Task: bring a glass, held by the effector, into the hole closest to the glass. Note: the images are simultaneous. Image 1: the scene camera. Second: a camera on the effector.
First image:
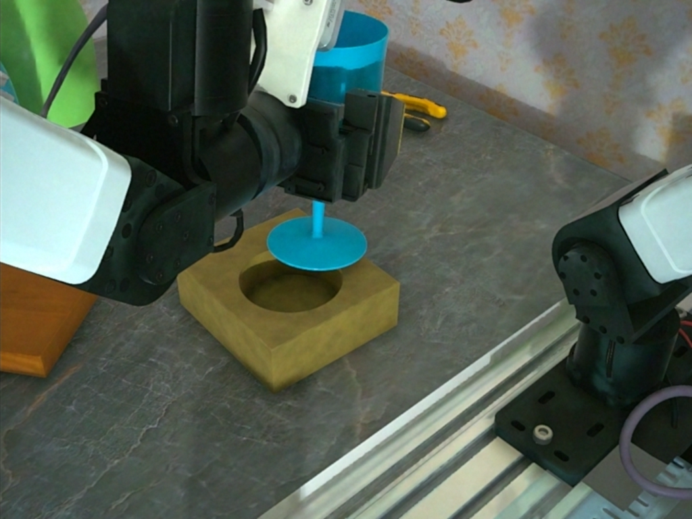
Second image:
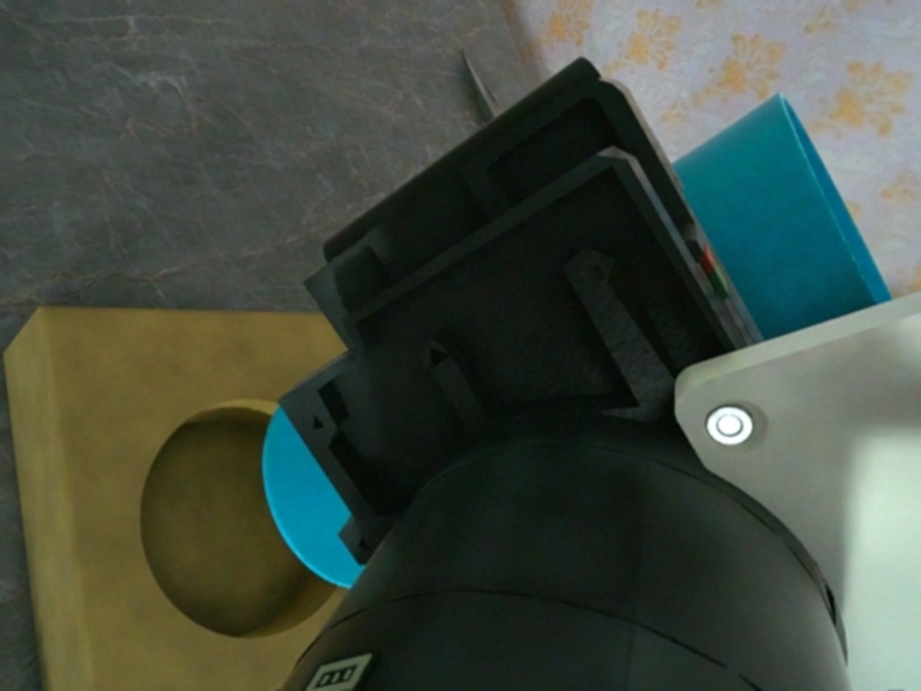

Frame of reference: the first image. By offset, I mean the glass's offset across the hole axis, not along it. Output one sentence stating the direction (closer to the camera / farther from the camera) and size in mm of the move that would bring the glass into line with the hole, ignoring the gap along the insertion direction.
Move it 19.1 mm closer to the camera.
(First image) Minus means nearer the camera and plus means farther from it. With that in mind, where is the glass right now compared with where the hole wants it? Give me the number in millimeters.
+19.1 mm
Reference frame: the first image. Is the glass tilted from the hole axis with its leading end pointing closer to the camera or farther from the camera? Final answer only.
Closer
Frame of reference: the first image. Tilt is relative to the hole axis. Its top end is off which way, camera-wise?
Away from the camera.
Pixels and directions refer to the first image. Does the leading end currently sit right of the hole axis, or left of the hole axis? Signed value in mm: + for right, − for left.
20.2
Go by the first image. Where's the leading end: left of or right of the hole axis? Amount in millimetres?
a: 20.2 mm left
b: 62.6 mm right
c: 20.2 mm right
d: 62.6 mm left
c
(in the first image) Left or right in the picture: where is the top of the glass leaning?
Right
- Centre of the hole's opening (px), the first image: (291, 278)
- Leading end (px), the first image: (317, 243)
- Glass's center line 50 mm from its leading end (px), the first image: (319, 184)
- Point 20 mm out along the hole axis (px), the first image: (290, 257)
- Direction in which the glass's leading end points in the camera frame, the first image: [-0.06, 0.84, 0.54]
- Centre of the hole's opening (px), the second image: (261, 510)
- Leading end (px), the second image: (355, 476)
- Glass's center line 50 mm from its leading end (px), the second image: (461, 434)
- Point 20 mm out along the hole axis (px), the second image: (293, 499)
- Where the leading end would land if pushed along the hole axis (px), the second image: (326, 486)
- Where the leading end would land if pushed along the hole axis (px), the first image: (317, 262)
